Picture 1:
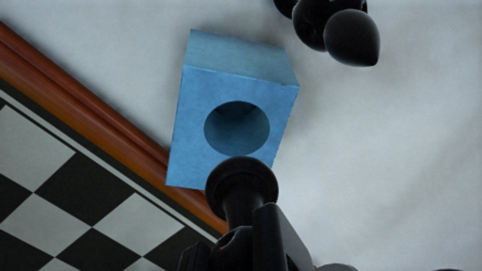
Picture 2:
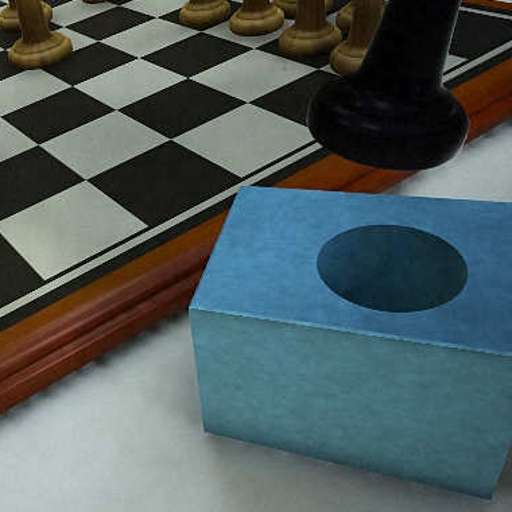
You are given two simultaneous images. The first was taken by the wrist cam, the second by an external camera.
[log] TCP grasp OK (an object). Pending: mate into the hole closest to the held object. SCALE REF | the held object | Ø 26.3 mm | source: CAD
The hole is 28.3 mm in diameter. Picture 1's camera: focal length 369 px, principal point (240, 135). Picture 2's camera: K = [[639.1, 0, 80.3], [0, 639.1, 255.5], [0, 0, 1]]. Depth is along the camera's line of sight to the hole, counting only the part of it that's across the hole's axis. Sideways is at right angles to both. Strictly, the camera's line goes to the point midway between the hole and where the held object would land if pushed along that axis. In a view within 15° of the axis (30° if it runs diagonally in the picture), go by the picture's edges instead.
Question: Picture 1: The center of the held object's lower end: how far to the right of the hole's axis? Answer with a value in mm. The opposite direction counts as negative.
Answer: +0.2

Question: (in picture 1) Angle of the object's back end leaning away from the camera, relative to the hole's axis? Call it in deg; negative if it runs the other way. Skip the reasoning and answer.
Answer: -11

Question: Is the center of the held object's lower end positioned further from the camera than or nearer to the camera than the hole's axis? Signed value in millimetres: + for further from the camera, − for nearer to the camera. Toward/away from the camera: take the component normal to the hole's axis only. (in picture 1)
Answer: +4.4

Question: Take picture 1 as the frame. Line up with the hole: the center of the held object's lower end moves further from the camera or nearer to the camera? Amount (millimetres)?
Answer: Nearer, 4.4 mm
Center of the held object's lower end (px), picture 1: (241, 186)
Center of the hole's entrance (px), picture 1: (236, 130)
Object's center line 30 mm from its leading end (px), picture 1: (245, 240)
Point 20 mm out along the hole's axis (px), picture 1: (238, 158)
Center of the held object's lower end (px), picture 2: (379, 134)
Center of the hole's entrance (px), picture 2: (389, 265)
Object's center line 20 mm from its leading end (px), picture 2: (416, 22)
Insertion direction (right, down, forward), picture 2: [0.19, 0.78, 0.60]
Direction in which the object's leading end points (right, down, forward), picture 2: [0.00, 0.77, 0.64]
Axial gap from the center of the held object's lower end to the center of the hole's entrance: 31.0 mm
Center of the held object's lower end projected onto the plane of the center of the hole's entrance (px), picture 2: (366, 266)
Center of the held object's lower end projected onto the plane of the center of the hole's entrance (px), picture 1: (238, 138)
